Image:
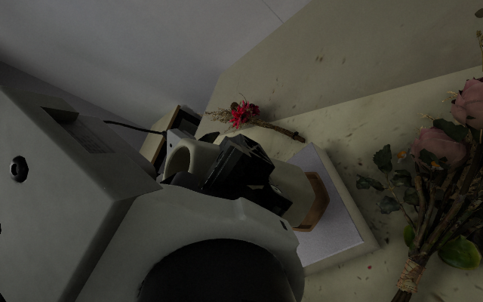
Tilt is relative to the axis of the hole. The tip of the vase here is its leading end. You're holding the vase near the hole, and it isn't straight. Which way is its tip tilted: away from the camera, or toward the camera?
away

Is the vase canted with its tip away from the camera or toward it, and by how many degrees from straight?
Tip away from the camera, 13°

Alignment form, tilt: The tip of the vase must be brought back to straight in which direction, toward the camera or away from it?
The tip must be brought back 13° toward the camera.

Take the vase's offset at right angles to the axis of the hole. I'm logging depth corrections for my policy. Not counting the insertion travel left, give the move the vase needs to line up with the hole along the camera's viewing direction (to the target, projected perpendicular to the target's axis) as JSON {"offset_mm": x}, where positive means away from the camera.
{"offset_mm": 9}

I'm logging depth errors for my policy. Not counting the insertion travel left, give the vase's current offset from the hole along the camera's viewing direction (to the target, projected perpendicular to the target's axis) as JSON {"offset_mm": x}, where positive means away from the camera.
{"offset_mm": -9}

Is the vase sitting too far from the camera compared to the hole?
No

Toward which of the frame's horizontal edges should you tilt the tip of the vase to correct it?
Toward the bottom edge

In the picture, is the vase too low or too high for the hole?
It's too low in the picture.

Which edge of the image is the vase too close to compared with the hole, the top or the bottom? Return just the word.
bottom

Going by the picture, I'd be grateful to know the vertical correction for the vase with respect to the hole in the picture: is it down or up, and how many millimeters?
Up, 2 mm
